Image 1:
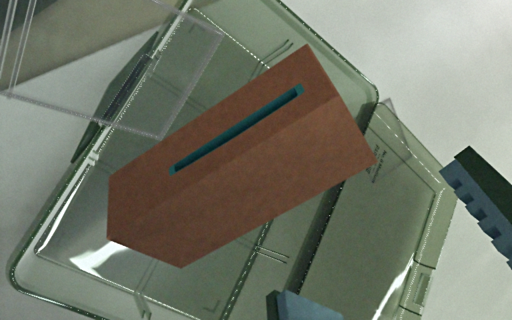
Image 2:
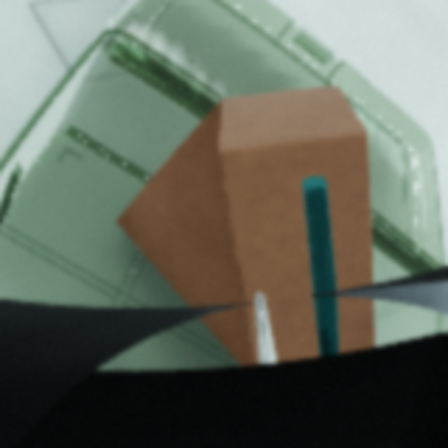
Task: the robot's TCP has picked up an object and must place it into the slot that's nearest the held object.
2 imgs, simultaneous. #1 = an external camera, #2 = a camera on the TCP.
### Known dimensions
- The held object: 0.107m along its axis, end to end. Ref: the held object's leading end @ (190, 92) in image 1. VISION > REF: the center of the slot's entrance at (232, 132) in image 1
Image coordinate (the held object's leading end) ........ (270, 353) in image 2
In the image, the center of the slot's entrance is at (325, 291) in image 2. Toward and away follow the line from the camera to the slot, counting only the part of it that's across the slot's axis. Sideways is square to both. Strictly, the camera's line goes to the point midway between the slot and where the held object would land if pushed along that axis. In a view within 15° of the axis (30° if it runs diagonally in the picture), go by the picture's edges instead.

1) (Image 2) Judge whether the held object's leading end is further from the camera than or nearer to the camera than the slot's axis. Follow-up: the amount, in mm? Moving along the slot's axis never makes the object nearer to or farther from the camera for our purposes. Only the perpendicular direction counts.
4.9 mm further

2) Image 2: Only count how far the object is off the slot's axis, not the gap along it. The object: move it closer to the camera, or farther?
Closer

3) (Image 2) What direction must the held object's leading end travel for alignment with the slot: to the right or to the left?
Right

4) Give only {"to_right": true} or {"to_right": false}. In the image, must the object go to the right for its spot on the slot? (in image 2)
{"to_right": true}

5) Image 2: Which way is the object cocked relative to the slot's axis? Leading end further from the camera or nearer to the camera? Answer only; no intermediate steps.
Nearer

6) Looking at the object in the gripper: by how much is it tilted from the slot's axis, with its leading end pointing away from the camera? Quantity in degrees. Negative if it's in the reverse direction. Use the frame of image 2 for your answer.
-24
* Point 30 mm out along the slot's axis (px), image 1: (176, 79)
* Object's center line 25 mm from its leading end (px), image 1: (119, 67)
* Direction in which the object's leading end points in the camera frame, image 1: [0.81, 0.22, 0.55]
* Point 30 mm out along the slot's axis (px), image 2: (343, 369)
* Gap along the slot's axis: 14.3 mm
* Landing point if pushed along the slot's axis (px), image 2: (267, 317)
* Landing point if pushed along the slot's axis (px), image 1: (213, 114)

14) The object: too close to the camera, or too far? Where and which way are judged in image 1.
Too far

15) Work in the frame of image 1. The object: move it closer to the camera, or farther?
Closer
